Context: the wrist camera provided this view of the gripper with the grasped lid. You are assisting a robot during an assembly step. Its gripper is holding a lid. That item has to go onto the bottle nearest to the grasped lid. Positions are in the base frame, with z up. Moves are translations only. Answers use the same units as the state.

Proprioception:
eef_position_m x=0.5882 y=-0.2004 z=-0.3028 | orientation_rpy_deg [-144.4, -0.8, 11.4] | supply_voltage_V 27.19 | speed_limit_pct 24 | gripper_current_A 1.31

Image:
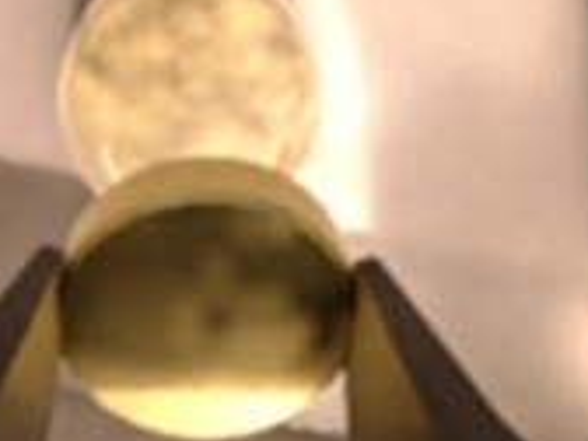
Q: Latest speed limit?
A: 24%
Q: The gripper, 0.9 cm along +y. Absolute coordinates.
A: x=0.5882 y=-0.1914 z=-0.3028
